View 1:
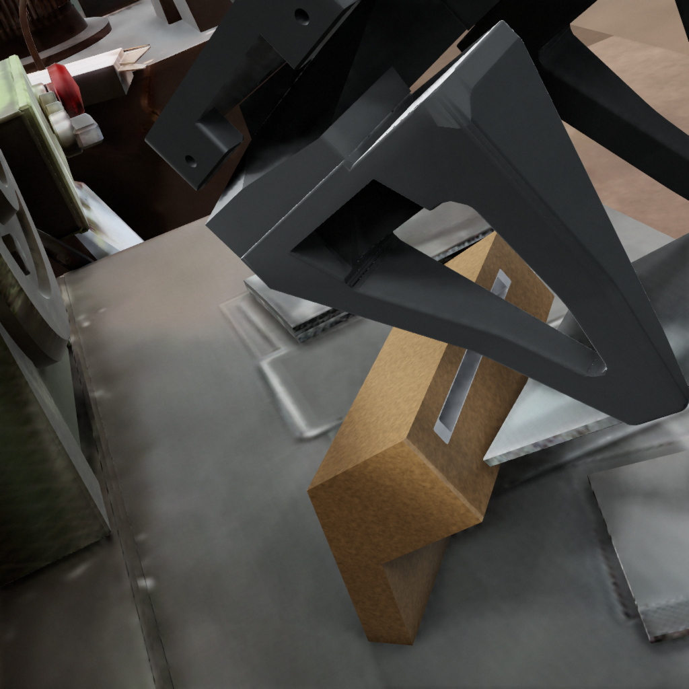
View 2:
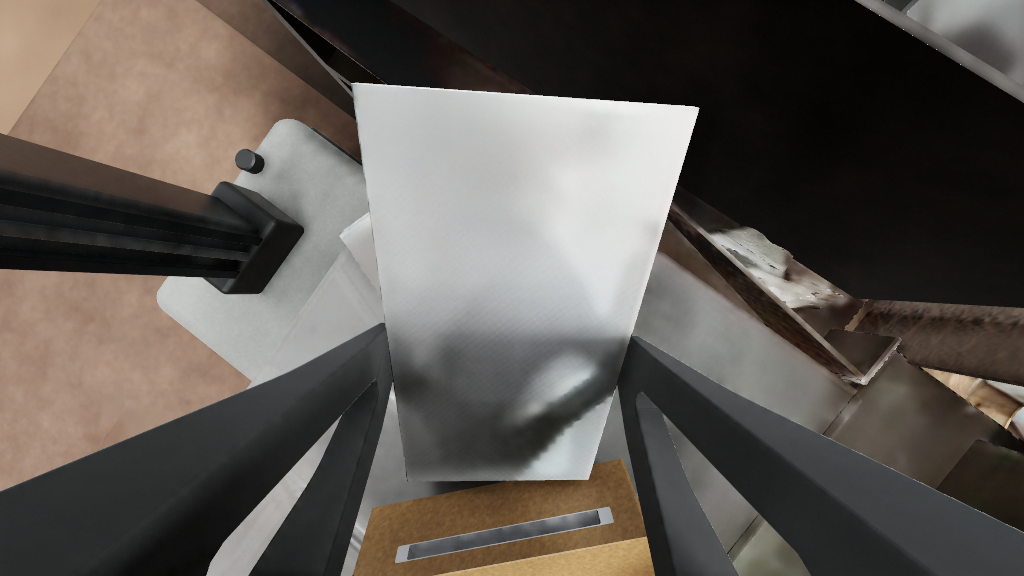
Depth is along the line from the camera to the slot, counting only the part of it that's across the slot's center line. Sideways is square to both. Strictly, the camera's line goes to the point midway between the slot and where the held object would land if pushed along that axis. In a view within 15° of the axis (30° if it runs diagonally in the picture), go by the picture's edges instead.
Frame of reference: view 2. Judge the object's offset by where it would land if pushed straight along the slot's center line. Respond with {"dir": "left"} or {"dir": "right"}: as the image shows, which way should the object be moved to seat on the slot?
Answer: {"dir": "left"}
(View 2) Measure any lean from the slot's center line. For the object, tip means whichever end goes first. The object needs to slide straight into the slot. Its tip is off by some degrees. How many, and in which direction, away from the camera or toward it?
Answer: 11 degrees, away from the camera.
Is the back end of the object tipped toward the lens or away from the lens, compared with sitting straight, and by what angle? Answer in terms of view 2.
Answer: Toward the lens, 11°
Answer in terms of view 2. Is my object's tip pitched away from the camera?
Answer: Yes.
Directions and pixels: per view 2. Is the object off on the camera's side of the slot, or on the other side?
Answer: the other side
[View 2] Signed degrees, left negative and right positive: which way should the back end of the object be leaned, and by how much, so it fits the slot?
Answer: -14°
